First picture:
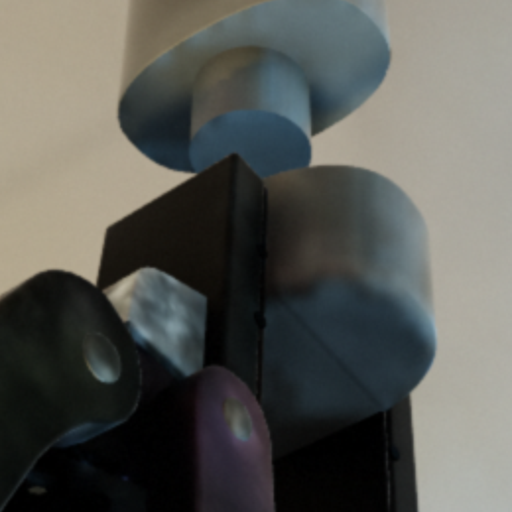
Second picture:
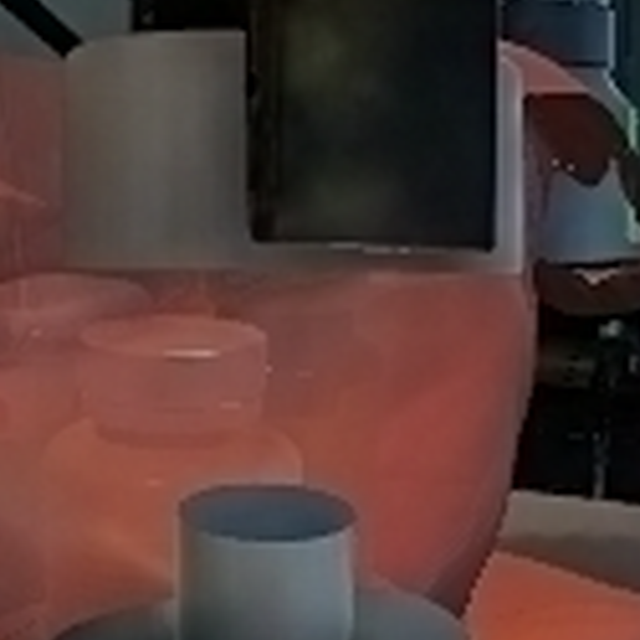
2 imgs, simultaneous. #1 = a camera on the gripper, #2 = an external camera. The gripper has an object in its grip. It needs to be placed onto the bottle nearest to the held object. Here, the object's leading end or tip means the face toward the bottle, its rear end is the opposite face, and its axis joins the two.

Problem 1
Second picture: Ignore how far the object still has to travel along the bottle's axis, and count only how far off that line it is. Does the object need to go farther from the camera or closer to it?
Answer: Closer to the camera, by 1 mm.
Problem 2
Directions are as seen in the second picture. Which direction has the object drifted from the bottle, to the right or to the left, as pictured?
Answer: It has drifted to the right.
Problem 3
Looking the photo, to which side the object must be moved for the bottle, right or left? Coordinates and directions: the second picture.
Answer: Left
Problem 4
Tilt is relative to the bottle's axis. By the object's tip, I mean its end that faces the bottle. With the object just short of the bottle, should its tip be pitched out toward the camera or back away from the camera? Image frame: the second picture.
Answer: Back away from the camera
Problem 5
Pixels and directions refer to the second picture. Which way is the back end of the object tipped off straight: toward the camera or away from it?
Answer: The back end is tipped away from the camera.
